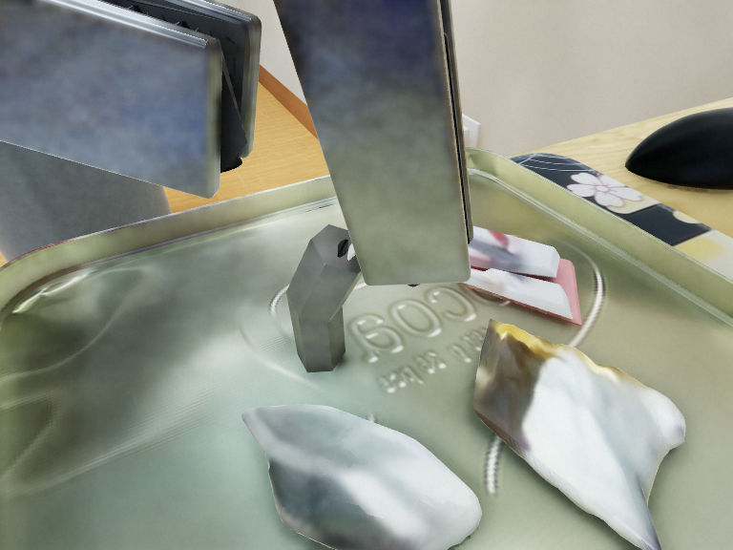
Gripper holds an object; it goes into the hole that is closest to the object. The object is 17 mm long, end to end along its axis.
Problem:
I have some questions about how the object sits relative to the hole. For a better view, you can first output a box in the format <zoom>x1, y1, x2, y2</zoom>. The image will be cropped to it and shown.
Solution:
<zoom>290, 200, 390, 300</zoom>
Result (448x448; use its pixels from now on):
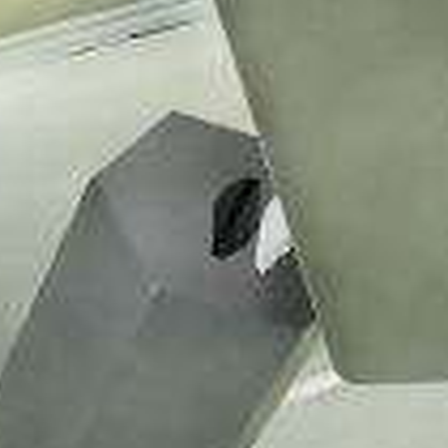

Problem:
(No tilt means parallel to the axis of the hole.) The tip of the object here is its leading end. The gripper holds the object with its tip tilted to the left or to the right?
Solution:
The tip is tilted to the left.

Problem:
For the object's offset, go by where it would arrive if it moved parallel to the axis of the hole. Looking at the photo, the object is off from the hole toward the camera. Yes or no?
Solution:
Yes

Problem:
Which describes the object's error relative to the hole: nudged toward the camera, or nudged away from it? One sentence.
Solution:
It's nudged toward the camera.

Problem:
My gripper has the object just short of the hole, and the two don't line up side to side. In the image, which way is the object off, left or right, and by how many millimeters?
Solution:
Right, 2.3 mm

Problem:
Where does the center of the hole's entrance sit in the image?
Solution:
(235, 216)

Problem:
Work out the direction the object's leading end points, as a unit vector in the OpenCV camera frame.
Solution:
[-0.51, 0.47, 0.72]

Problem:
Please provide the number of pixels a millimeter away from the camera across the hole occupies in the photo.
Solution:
10.7

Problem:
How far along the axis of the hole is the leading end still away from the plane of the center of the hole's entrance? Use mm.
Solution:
0.7 mm

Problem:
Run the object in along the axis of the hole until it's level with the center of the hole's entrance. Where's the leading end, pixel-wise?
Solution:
(263, 245)

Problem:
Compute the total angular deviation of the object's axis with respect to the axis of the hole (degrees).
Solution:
10.5
